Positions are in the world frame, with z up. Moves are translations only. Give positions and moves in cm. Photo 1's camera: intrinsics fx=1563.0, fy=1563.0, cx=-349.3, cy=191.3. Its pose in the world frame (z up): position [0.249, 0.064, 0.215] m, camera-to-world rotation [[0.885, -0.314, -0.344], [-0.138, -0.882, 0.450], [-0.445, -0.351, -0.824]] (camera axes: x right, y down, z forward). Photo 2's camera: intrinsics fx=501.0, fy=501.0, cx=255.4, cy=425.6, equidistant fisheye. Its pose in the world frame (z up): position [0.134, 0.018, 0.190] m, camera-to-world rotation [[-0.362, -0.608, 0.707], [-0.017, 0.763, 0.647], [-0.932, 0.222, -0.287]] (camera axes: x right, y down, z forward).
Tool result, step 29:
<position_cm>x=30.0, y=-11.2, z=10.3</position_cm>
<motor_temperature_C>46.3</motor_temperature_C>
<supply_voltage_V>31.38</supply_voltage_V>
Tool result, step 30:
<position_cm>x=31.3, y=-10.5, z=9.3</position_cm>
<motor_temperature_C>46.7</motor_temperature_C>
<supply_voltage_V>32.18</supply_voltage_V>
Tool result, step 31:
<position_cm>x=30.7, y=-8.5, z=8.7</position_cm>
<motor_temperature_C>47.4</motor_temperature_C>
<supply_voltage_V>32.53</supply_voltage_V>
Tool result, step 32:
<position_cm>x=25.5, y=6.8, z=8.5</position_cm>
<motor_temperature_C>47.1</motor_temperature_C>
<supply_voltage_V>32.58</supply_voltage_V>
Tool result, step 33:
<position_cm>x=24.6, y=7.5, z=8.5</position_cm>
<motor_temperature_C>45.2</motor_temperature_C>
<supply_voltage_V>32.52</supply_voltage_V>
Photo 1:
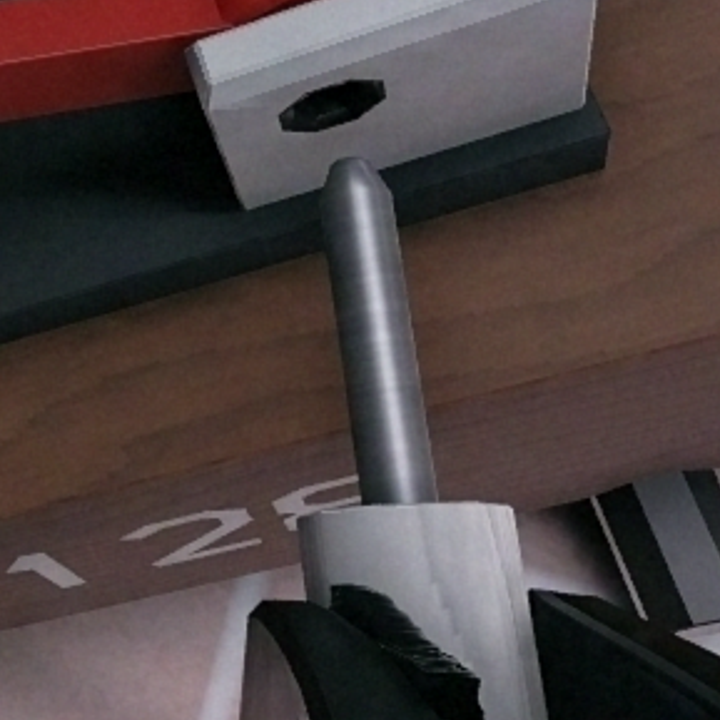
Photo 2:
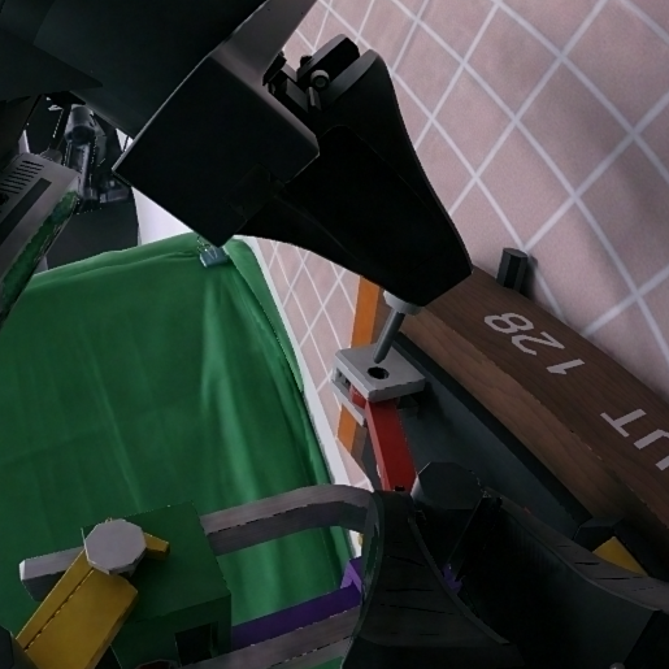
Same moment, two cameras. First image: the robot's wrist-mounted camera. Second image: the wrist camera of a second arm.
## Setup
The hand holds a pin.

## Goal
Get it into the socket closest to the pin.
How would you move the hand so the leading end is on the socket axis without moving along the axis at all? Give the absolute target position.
x=24.6, y=7.5, z=8.3
